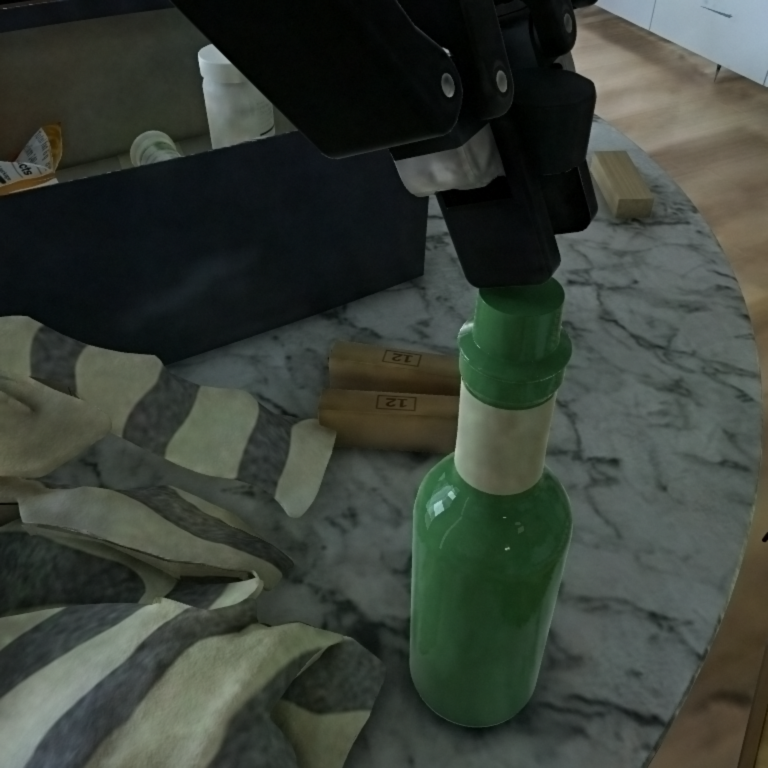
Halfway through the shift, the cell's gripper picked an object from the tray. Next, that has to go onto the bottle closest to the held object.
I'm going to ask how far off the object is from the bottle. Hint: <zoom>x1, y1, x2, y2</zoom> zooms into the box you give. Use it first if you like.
<zoom>290, 0, 670, 380</zoom>
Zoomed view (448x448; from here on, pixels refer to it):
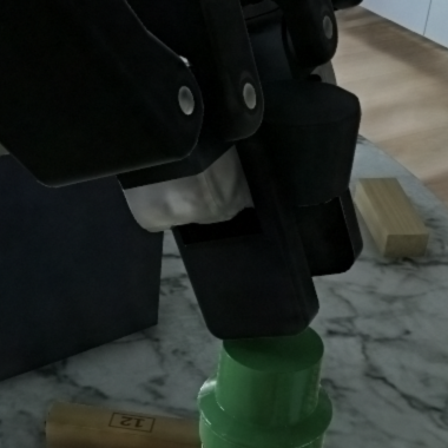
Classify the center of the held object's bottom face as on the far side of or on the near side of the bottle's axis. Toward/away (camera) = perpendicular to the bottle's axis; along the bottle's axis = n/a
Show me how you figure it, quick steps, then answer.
Lower end at (287, 180), bottle at (272, 342)
Gap along the axis ≈ 29.1 mm
Pushed straight on, it lands at (270, 312)
Its miss has a component of 29.4 px to the far side
Scale that way ≈ 2.78 px/mm
Offset = 29.4 / 2.78 = 10.6 mm
=> far side
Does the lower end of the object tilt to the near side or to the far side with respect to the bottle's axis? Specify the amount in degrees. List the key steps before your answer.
Lower end at (287, 180)
10 mm back along its center line: (293, 127)
If it were straight, that would be at (293, 127)
The difference has a component of 0.1 px to the near side
At about 2.27 px/mm, that's 0.1 / 2.27 = 0.0 mm
Its tail end leans asin(0.0 / 10) = 0° that way
=> 0 degrees
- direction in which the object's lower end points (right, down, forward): [0.02, 0.74, 0.67]
